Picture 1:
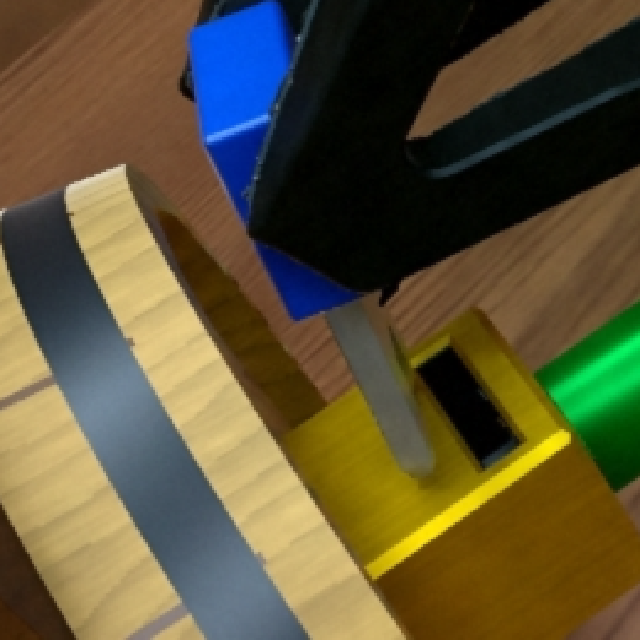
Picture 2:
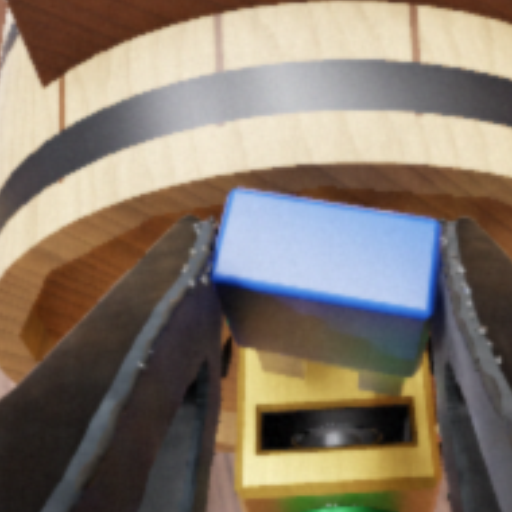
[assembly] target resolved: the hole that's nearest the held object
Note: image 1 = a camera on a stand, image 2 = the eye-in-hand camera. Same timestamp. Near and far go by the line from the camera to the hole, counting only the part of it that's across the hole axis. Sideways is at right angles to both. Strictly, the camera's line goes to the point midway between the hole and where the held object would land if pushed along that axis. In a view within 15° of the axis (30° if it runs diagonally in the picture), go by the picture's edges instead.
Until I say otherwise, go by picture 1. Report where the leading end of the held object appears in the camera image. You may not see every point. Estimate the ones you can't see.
(412, 424)

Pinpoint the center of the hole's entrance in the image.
(463, 400)

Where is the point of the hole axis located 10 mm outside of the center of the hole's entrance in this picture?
(425, 345)

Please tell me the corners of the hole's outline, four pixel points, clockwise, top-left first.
(409, 364), (448, 337), (522, 440), (480, 469)

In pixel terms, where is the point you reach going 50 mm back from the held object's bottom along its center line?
(243, 71)

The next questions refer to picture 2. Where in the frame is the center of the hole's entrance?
(335, 425)

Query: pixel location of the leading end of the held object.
(333, 374)

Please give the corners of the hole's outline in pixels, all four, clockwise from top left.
(259, 408), (409, 399), (414, 442), (258, 451)

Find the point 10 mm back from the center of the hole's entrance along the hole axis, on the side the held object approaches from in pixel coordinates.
(334, 399)

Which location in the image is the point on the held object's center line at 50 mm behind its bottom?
(326, 250)

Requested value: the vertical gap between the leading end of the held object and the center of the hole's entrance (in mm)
1.5 mm

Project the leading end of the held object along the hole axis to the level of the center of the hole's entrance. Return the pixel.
(334, 378)

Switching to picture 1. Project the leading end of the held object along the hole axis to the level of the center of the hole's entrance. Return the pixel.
(417, 432)

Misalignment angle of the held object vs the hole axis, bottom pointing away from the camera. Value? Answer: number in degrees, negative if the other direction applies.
0

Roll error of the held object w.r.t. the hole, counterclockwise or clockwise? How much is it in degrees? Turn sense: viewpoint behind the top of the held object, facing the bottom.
Clockwise, 12°

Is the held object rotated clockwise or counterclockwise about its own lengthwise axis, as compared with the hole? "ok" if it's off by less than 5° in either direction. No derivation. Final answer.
Clockwise

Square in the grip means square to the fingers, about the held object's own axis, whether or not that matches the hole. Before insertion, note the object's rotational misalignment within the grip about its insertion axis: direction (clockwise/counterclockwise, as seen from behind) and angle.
Clockwise, 9°

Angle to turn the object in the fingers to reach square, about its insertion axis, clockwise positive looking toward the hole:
-9°

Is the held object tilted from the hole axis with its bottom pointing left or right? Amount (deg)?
Left, 8°

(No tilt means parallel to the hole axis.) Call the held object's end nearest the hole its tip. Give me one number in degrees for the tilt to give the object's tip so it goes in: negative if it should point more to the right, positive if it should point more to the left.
-8°

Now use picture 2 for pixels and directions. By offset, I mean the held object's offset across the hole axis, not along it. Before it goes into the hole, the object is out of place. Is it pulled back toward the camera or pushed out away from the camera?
Pushed out

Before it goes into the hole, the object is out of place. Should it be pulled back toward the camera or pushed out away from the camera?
Pulled back
